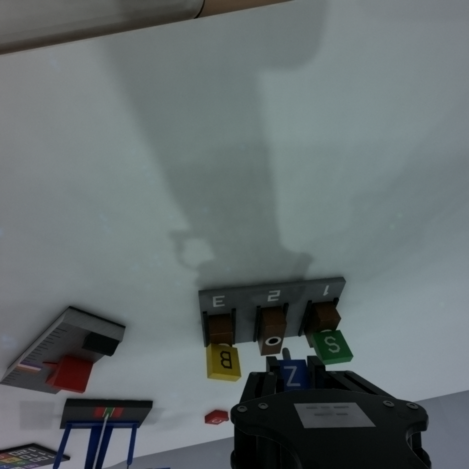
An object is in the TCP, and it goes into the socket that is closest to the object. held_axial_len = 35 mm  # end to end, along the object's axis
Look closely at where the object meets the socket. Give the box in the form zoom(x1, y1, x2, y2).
zoom(240, 320, 340, 420)
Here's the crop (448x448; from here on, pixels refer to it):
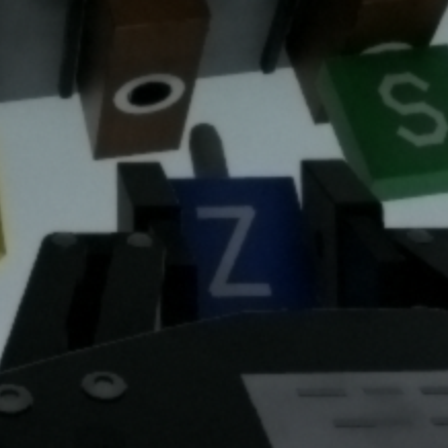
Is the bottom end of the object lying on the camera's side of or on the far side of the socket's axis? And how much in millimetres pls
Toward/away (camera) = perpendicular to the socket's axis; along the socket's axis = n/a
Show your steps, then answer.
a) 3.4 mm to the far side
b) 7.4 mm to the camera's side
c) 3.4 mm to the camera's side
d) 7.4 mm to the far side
Leading end at (202, 128), socket at (149, 93)
Gap along the axis ≈ 12.6 mm
Pushed straight in, it lands at (182, 64)
Its miss has a component of 19.6 px towards the camera
Scale that way ≈ 2.66 px/mm
Offset = 19.6 / 2.66 = 7.4 mm
So: b
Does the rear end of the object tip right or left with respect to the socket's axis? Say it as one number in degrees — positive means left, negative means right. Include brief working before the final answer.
Leading end at (202, 128)
20 mm back along its center line: (224, 243)
If it were straight, that would be at (237, 244)
The difference has a component of 12.2 px left
At about 6.01 px/mm, that's 12.2 / 6.01 = 2.0 mm
Its rear end leans asin(2.0 / 20) = 6° that way, so its leading end points right
So: +6
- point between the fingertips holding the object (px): (229, 216)
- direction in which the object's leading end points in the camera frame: [-0.02, -0.59, 0.81]
